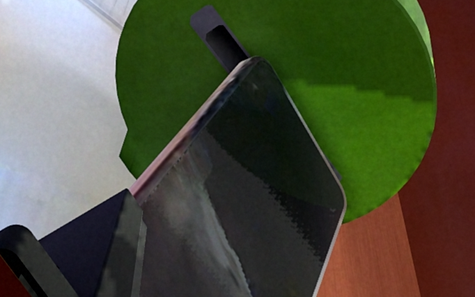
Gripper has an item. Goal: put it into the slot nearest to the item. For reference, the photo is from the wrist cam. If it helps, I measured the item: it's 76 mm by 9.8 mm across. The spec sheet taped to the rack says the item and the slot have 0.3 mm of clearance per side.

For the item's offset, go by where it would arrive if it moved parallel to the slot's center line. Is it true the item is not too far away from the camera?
No
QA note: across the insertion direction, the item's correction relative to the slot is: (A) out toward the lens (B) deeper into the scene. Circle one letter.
A
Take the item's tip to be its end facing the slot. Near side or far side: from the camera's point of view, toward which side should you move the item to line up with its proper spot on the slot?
Near side
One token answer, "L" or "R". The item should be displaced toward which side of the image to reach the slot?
L
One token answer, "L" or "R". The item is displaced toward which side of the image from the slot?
R
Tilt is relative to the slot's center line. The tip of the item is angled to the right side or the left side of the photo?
It is angled to the right side.
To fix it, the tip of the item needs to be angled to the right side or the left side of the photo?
It needs to be angled to the left side.
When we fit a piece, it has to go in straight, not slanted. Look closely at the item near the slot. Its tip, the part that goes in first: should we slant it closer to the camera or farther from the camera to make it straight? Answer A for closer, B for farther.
B
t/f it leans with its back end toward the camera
false
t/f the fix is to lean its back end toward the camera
true
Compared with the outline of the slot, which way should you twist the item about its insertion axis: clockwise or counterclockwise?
Twist it counterclockwise.
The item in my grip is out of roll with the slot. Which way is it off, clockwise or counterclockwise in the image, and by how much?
Clockwise, by 6°.
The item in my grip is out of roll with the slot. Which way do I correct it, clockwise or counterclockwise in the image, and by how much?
Counterclockwise, by 6°.
